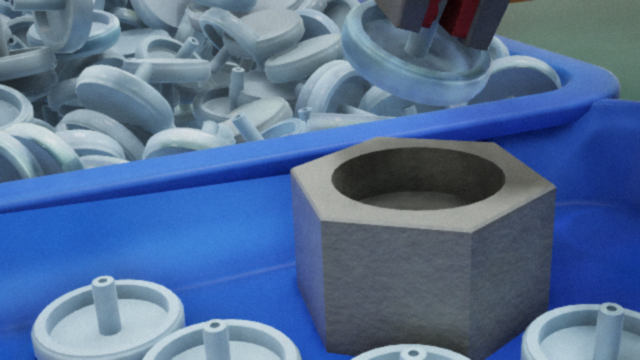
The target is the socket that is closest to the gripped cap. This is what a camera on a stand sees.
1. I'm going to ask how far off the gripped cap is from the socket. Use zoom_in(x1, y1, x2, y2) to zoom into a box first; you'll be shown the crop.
zoom_in(250, 0, 560, 310)
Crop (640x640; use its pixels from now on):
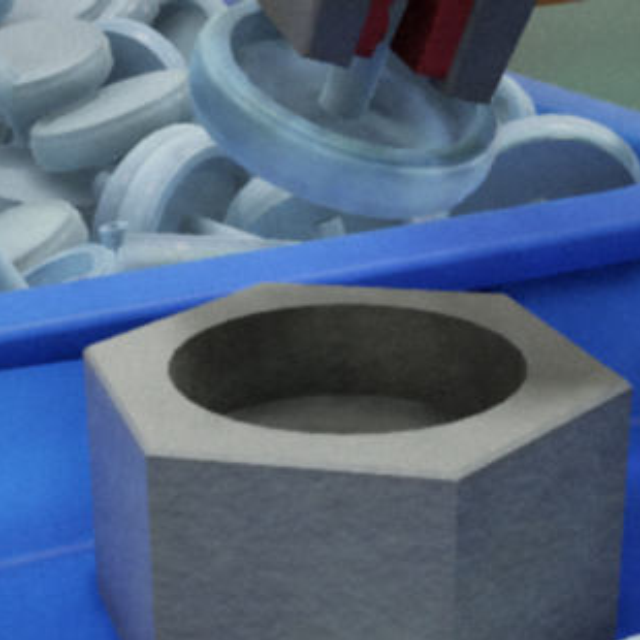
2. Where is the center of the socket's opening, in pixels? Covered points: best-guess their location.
[345, 362]
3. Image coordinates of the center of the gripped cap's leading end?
[332, 131]
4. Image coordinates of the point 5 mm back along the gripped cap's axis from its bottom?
[348, 89]
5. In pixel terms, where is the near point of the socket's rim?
[346, 434]
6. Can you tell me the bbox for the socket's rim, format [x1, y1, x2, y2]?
[168, 303, 527, 434]
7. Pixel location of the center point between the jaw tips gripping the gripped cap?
[375, 17]
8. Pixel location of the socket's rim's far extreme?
[344, 303]
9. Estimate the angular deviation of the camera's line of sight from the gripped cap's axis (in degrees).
62
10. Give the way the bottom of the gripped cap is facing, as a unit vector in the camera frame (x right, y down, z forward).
[-0.26, 0.75, 0.61]
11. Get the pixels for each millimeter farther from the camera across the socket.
3.5
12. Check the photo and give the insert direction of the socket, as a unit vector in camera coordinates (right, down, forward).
[0.04, 0.93, 0.37]
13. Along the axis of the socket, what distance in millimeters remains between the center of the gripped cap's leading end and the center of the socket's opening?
24.1 mm
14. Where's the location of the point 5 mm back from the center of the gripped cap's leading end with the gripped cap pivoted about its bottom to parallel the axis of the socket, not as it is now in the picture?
[332, 82]
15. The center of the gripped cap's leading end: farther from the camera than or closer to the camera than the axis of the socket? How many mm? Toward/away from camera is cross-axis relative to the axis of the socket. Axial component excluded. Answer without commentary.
3.5 mm farther
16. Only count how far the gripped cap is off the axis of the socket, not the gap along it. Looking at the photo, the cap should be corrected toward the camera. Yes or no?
Yes
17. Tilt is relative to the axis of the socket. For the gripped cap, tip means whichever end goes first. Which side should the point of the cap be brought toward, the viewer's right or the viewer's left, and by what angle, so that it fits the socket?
The viewer's right, 19°
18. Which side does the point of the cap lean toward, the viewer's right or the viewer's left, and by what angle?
The viewer's left, 19°
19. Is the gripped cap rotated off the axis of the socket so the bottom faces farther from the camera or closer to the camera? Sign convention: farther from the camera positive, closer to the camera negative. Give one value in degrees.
+16
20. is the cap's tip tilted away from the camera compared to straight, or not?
yes
